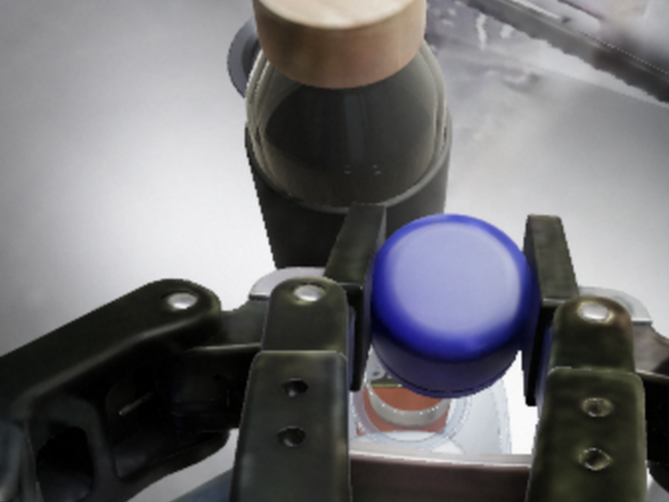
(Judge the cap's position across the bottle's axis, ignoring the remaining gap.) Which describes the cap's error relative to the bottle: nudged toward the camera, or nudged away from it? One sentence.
It's nudged toward the camera.
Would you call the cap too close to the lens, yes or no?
Yes
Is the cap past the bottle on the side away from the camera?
No
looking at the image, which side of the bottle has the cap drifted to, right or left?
right
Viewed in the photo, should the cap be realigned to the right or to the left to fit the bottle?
Left
